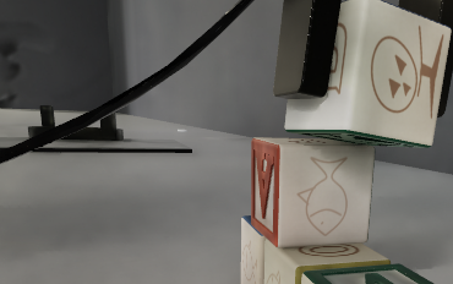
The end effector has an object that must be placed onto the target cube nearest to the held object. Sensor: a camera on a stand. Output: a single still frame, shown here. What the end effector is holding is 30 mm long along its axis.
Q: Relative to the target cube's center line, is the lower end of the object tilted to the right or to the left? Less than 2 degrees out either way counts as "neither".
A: left
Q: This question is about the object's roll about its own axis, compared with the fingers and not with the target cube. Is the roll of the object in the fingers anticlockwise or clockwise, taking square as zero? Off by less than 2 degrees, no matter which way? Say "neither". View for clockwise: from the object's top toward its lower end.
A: anticlockwise
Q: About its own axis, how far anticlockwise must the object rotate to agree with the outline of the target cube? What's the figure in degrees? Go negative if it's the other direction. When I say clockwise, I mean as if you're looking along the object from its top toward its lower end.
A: -11.7
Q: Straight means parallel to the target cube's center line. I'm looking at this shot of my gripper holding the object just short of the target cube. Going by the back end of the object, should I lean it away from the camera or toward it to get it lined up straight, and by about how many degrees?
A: Toward the camera, 7.3°
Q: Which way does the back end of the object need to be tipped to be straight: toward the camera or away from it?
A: The back end needs to be tipped toward the camera.
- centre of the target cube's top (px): (334, 254)
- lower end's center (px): (355, 139)
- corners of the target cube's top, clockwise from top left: (277, 250), (367, 244), (393, 259), (296, 266)
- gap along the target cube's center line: 32.6 mm
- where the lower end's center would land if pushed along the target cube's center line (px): (347, 253)
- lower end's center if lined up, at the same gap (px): (342, 139)
